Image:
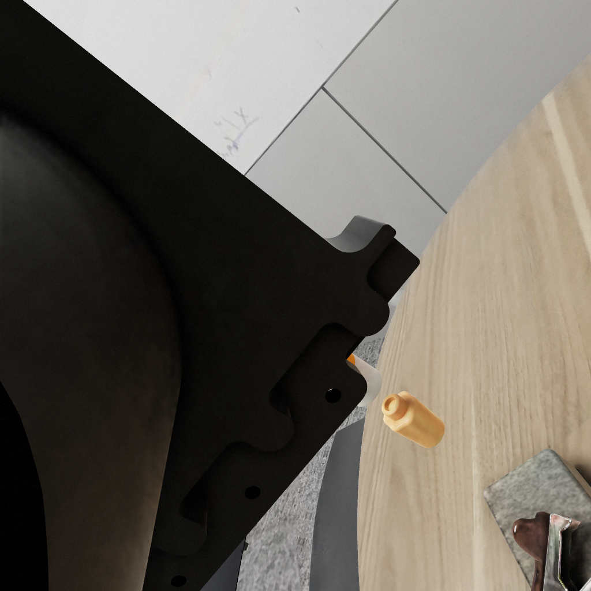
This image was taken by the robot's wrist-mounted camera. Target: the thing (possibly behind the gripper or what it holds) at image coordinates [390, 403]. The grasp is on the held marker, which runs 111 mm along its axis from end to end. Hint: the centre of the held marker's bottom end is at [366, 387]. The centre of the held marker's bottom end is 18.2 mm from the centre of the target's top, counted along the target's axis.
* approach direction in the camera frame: [0.76, 0.56, 0.34]
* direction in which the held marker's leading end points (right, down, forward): [0.75, 0.52, 0.40]
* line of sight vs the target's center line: 51°
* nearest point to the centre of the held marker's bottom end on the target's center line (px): [362, 384]
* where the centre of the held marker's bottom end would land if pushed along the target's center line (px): [395, 407]

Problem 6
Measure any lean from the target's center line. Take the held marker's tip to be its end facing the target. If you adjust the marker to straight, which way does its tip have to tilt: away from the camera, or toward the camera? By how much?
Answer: Toward the camera, 3 degrees

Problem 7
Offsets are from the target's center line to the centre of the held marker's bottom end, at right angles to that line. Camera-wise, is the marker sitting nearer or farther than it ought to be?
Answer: nearer

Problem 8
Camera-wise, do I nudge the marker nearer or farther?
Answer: farther
